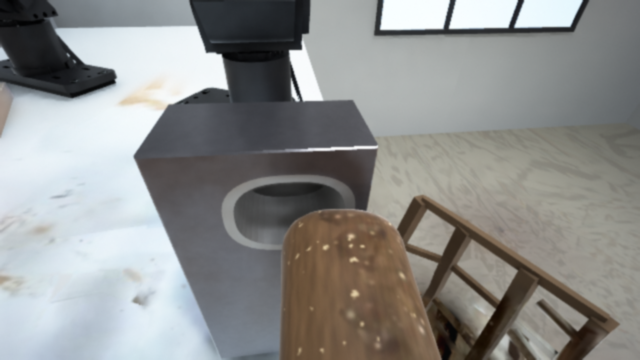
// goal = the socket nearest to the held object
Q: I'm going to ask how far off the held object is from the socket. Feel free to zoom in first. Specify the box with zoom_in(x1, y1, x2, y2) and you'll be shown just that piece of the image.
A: zoom_in(140, 10, 490, 360)
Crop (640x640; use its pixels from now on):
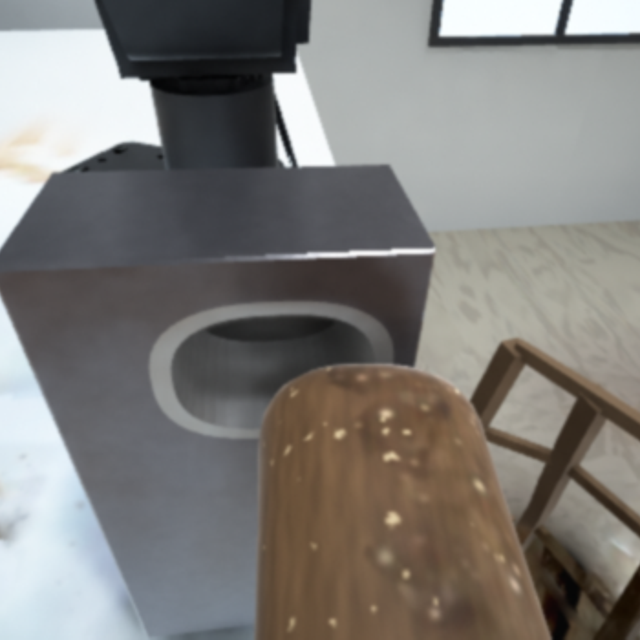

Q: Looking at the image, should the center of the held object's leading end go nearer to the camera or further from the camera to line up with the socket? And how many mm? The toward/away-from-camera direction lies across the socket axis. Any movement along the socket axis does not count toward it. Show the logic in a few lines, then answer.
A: Leading end at (363,408), socket at (275,376)
Gap along the axis ≈ 6.5 mm
Pushed straight in, it lands at (356,378)
Its miss has a component of 14.8 px further from the camera
Scale that way ≈ 4.41 px/mm
Offset = 14.8 / 4.41 = 3.4 mm
Answer: nearer, 3.4 mm

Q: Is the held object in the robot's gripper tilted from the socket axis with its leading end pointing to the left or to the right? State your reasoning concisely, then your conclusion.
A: Leading end at (363,408)
20 mm back along its center line: (378,521)
If it were straight, that would be at (392,529)
The difference has a component of 13.7 px to the left
At about 8.11 px/mm, that's 13.7 / 8.11 = 1.7 mm
Its rear end leans asin(1.7 / 20) = 5° that way, so its leading end points to the right
Answer: right

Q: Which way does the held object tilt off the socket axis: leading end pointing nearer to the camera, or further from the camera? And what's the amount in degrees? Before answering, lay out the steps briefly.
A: Leading end at (363,408)
20 mm back along its center line: (378,521)
If it were straight, that would be at (392,529)
The difference has a component of 9.1 px nearer to the camera
At about 4.29 px/mm, that's 9.1 / 4.29 = 2.1 mm
Its rear end leans asin(2.1 / 20) = 6° that way, so its leading end points further from the camera
Answer: further, 6°

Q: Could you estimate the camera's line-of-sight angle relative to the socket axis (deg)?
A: 45°

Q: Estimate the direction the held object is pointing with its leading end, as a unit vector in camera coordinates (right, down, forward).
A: [-0.04, -0.53, 0.85]

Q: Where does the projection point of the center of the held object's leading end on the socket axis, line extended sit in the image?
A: (277,407)
